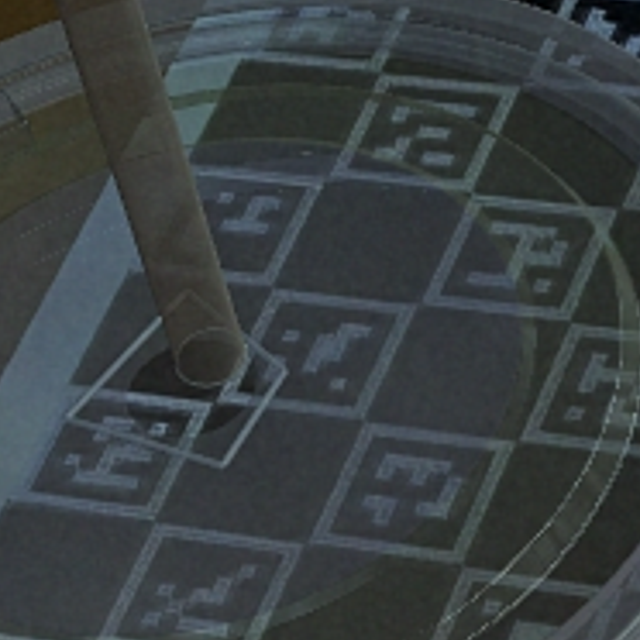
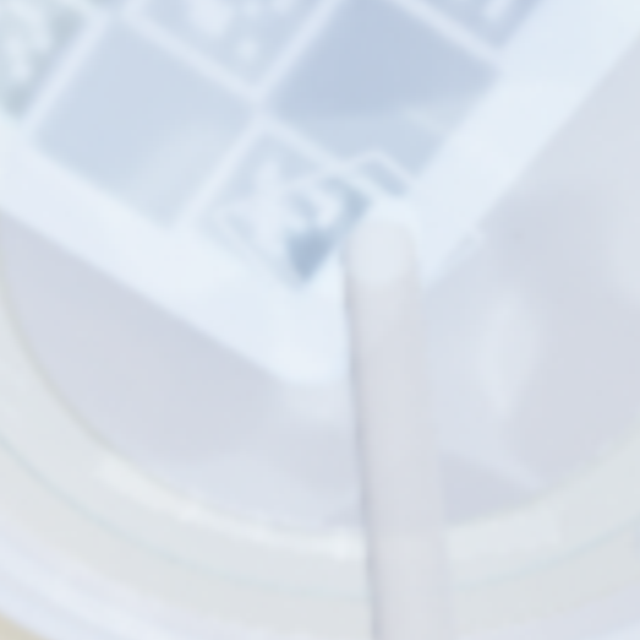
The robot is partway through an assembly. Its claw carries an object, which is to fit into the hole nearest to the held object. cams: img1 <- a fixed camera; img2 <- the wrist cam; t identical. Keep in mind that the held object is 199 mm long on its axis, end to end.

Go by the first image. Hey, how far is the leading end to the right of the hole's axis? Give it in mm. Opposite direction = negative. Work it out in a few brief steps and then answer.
Leading end at (211, 358), hole at (175, 377)
Gap along the axis ≈ 4.2 mm
Pushed straight in, it lands at (222, 393)
Its miss has a component of 40.1 px to the right
Scale that way ≈ 12.16 px/mm
Offset = 40.1 / 12.16 = 3.3 mm
Final answer: +3.3
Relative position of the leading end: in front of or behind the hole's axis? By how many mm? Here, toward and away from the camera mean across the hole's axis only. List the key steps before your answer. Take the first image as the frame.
The first image: leading end at (211, 358), hole at (175, 377)
The second image: leading end at (378, 252), hole at (337, 255)
Let g be the gap along the axis, d the offset away from the first image's camera, and s the offset to the right in the first image
s ≈ 3.3 mm
In the first image it looks 0.6 mm out along the axis: 0.71 g + 0.7 d = 0.6
In the second image it looks 3.1 mm across the axis (right is positive): -1.0 d - 0.1 s = 3.1
Solving: g = 4.2 mm, d = -3.4 mm
Final answer: in front, 3.4 mm
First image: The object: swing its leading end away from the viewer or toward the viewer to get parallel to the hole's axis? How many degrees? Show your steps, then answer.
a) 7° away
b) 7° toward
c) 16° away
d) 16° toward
Leading end at (211, 358)
30 mm back along its center line: (136, 122)
If it were straight, that would be at (126, 88)
The difference has a component of 33.0 px toward the viewer
At about 8.66 px/mm, that's 33.0 / 8.66 = 3.8 mm
Its rear end leans asin(3.8 / 30) = 7° that way, so its leading end points away from the viewer
Final answer: b
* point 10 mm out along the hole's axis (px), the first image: (147, 293)
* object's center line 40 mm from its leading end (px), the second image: (411, 599)
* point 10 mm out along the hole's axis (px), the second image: (328, 334)
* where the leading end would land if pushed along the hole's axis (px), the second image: (382, 219)
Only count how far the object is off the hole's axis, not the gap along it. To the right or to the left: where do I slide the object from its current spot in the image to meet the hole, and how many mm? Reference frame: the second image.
To the left, 3.1 mm
